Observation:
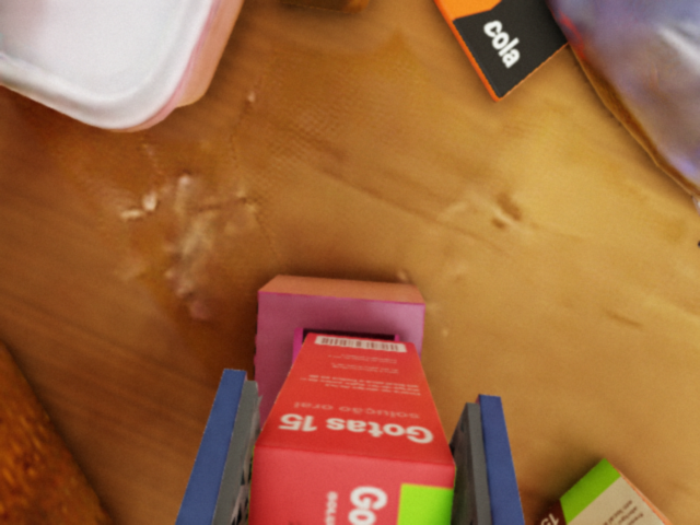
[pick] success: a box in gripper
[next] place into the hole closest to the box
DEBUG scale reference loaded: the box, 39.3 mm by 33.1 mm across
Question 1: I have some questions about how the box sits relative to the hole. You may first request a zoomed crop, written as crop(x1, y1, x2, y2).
crop(210, 175, 560, 525)
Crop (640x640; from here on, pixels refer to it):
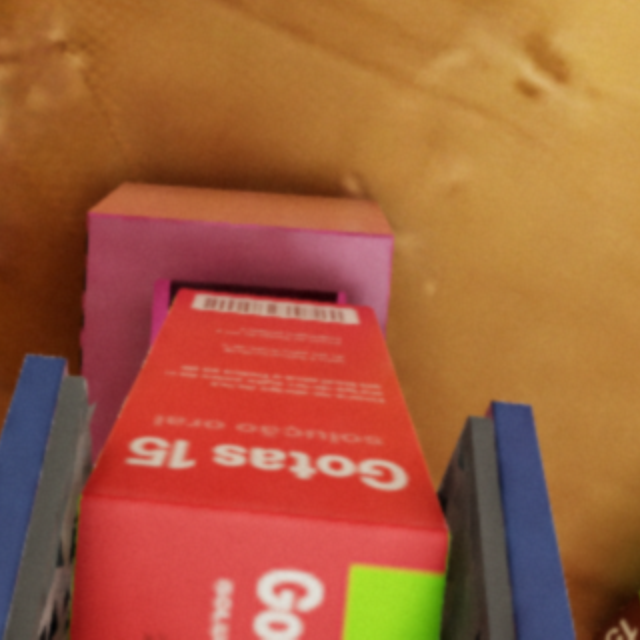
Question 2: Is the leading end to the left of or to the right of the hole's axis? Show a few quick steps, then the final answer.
Leading end at (265, 410), hole at (242, 396)
Gap along the axis ≈ 7.4 mm
Pushed straight in, it lands at (266, 395)
Its miss has a component of 23.9 px right
Scale that way ≈ 5.65 px/mm
Offset = 23.9 / 5.65 = 4.2 mm
=> right
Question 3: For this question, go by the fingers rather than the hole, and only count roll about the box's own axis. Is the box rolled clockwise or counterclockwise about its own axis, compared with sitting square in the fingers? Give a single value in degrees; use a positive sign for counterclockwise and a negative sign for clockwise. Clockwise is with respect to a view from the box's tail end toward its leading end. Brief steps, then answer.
Across its leading end, its midline runs from (169, 400) to (362, 419)
Square in the fingers, that would run from (169, 399) to (362, 420)
So it's rolled about 1° counterclockwise
=> 1
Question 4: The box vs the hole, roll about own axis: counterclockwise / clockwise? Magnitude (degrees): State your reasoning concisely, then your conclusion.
Across its leading end, its midline runs from (169, 400) to (362, 419)
Matched to the hole, that would run from (168, 402) to (362, 417)
So it's rolled about 1° clockwise
=> 1 degree clockwise
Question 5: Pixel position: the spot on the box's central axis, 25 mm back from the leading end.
(262, 464)
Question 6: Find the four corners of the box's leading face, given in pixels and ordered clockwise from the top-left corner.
(178, 287), (374, 306), (351, 530), (159, 511)
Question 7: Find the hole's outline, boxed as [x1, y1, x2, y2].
[141, 278, 346, 511]
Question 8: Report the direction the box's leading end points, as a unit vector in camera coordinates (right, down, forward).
[0.03, -0.09, 1.00]
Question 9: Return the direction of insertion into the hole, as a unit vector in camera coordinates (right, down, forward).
[0.04, -0.11, 0.99]
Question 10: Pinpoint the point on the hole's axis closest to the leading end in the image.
(240, 410)
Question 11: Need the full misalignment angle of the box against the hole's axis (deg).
1
